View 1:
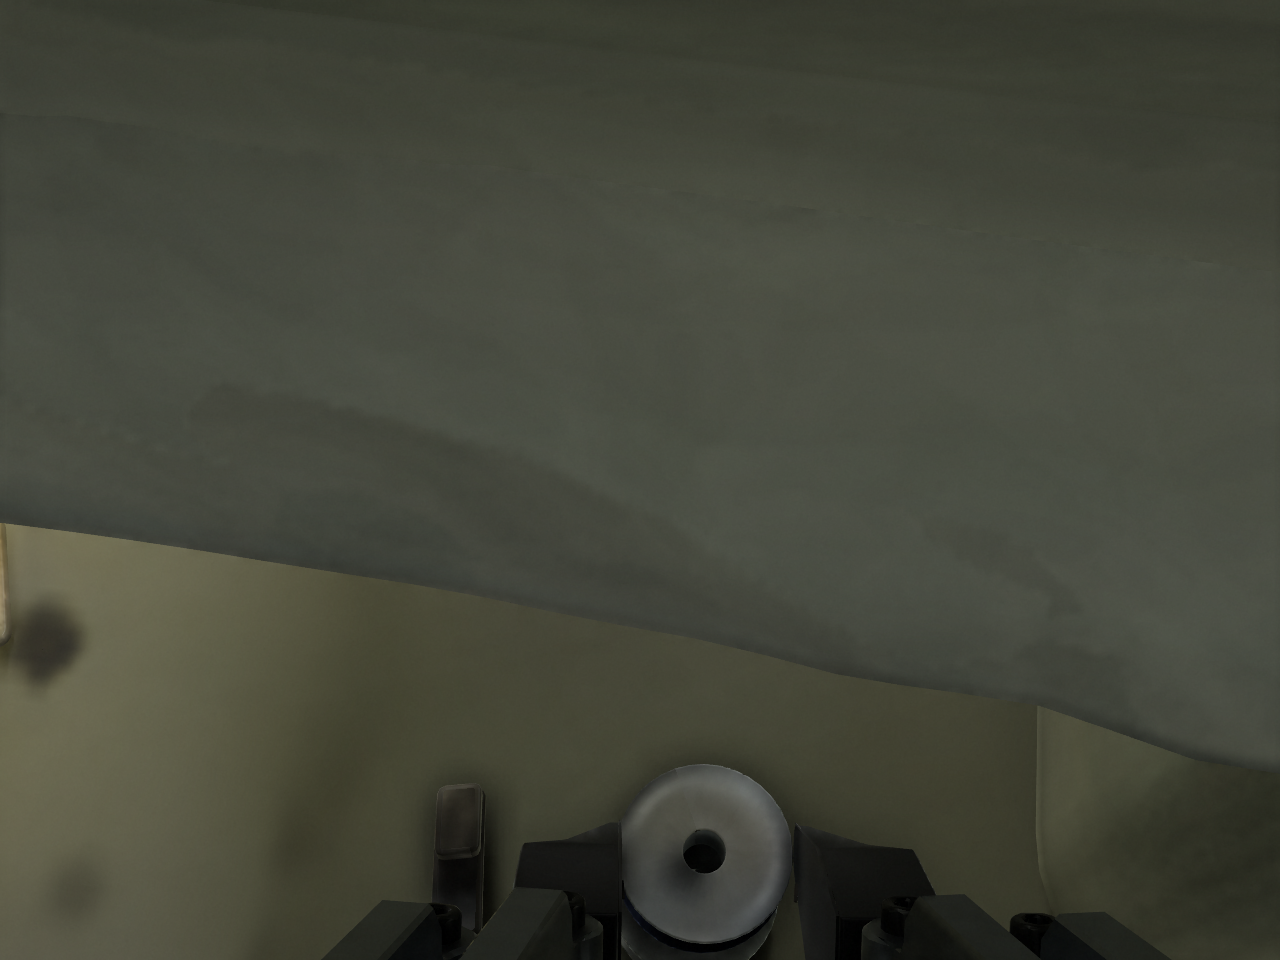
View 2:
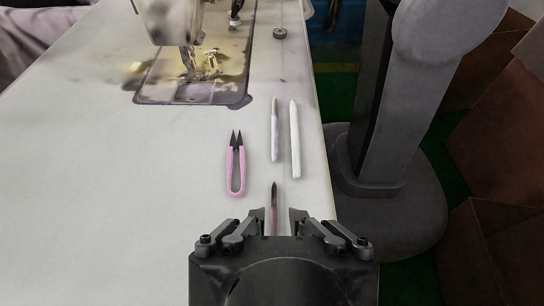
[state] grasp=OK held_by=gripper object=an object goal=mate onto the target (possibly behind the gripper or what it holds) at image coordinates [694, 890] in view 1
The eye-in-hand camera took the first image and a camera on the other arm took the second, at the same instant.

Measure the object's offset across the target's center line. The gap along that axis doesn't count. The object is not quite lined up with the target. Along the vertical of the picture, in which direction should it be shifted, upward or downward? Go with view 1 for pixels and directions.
Downward
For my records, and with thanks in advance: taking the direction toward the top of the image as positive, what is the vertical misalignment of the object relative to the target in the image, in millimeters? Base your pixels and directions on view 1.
+3.3 mm
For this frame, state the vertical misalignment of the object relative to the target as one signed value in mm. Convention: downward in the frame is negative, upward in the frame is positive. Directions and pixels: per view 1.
+3.3 mm
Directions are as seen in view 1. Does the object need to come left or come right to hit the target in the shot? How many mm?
Left, 0.9 mm
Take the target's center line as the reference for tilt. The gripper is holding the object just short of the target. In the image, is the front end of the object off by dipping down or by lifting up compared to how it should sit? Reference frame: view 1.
down
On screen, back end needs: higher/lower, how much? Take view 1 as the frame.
Lower, 2°
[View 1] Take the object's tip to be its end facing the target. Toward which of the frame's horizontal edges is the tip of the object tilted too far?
Toward the bottom edge
